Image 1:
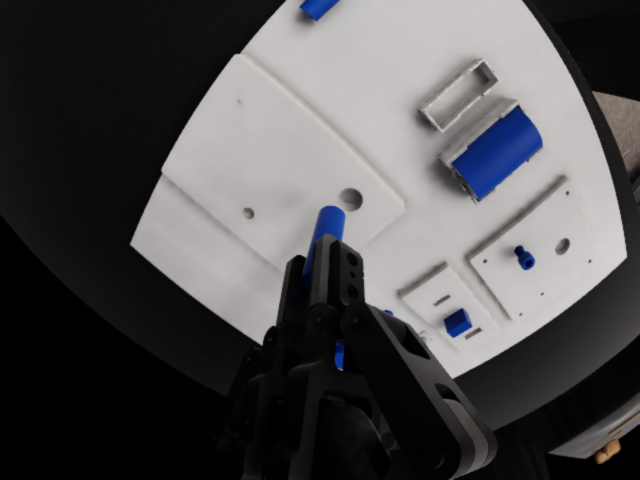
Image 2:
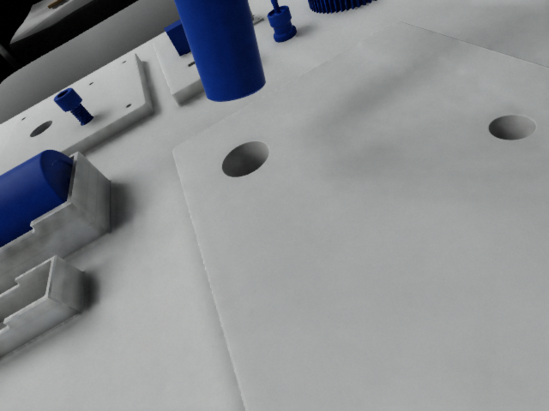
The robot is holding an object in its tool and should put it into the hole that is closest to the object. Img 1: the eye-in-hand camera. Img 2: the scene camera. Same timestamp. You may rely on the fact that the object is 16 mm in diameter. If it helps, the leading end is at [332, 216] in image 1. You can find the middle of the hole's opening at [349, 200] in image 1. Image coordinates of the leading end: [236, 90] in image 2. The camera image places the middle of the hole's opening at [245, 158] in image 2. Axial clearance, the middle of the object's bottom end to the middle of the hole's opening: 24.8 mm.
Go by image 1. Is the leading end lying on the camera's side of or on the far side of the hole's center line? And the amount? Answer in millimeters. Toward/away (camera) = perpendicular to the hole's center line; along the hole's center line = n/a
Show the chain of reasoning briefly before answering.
Image 1: leading end at [332, 216], hole at [349, 200]
Image 2: leading end at [236, 90], hole at [245, 158]
Let g be the gap along the axis, d the offset away from image 1's camera, and s the offset to the right in image 1
s ≈ -9.7 mm
In image 1 it looks 9.9 mm out along the axis: 0.39 g + 0.92 d + 0.06 s = 9.9
In image 2 it looks 16.4 mm out along the axis: 0.82 g + 0.36 d + 0.44 s = 16.4
Solving: g = 24.8 mm, d = 0.9 mm
Answer: Far side, 0.9 mm

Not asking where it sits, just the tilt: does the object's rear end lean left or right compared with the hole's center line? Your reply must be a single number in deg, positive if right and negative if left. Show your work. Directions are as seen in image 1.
Leading end at [332, 216]
10 mm back along its center line: [329, 227]
If it were straight, that would be at [330, 224]
The difference has a component of 0.5 px left
At about 1.81 px/mm, that's 0.5 / 1.81 = 0.3 mm
Its rear end leans asin(0.3 / 10) = 2° that way, so its leading end points right
Answer: -2

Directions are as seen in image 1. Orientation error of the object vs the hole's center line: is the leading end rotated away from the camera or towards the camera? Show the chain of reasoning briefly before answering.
Leading end at [332, 216]
10 mm back along its center line: [329, 227]
If it were straight, that would be at [330, 224]
The difference has a component of 3.7 px away from the camera
At about 1.59 px/mm, that's 3.7 / 1.59 = 2.3 mm
Its rear end leans asin(2.3 / 10) = 13° that way, so its leading end points towards the camera
Answer: Towards

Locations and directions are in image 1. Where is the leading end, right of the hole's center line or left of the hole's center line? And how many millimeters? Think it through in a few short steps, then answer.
Leading end at [332, 216], hole at [349, 200]
Gap along the axis ≈ 24.8 mm
Pushed straight in, it lands at [335, 199]
Its miss has a component of 14.7 px left
Scale that way ≈ 1.52 px/mm
Offset = 14.7 / 1.52 = 9.7 mm
Answer: Left, 9.7 mm
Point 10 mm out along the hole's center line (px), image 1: [349, 206]
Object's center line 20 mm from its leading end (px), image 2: [212, 3]
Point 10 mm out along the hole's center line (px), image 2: [231, 134]
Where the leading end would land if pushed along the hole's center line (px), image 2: [270, 158]
